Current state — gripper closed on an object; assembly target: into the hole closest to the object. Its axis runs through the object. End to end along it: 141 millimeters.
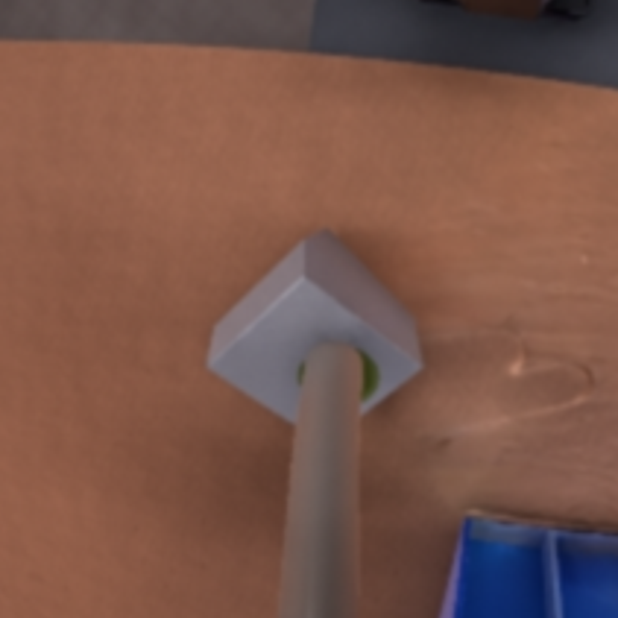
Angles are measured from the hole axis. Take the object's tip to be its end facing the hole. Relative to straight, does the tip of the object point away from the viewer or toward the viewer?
toward
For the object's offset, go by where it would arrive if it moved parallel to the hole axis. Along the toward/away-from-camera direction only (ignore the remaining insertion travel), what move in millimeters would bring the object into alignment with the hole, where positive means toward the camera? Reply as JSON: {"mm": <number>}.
{"mm": -14.5}
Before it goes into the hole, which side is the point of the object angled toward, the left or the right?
It's angled toward the right.
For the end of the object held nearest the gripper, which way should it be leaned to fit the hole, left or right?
right
